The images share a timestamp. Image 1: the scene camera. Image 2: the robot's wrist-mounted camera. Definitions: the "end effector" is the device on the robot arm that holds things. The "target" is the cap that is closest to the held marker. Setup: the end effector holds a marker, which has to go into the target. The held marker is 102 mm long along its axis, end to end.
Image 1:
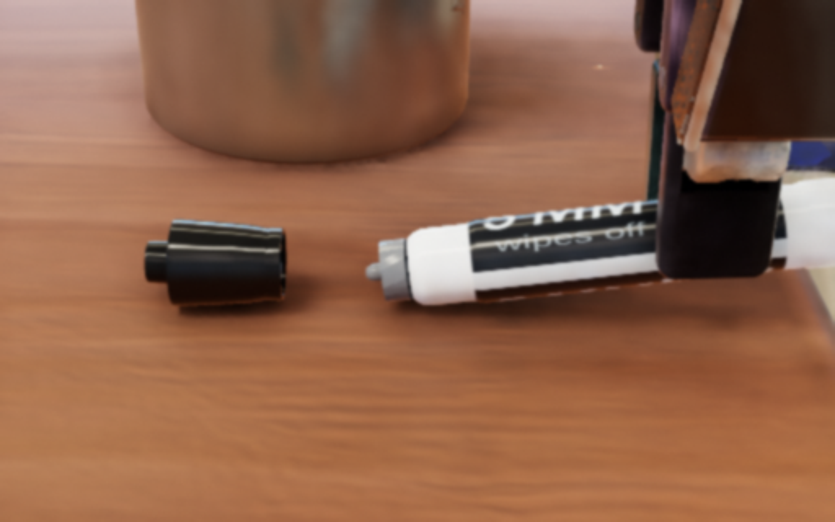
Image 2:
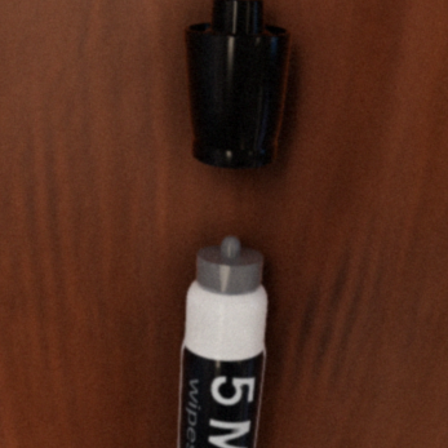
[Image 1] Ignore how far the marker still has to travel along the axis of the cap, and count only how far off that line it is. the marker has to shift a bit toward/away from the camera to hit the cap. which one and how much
toward, 1 mm
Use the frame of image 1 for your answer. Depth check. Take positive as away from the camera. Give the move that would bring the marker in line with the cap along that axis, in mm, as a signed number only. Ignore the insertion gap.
-1
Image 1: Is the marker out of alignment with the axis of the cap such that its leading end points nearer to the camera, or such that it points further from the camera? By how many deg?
Further, 6°
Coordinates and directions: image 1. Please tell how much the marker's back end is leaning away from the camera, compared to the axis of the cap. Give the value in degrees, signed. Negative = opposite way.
-6
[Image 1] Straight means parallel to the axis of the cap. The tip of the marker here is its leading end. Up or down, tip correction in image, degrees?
Up 7°
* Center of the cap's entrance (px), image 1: x=283, y=264
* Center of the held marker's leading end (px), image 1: x=365, y=273
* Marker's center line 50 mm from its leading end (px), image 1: x=601, y=247
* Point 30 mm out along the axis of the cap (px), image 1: x=425, y=266
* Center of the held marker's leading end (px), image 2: x=231, y=236
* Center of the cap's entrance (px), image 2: x=234, y=155
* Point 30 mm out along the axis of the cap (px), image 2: x=227, y=297
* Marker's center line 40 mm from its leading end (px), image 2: x=219, y=411
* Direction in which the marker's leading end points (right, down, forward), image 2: [0.02, -0.92, -0.38]
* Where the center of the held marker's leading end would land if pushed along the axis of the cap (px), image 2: x=234, y=151
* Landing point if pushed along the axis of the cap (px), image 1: x=283, y=272
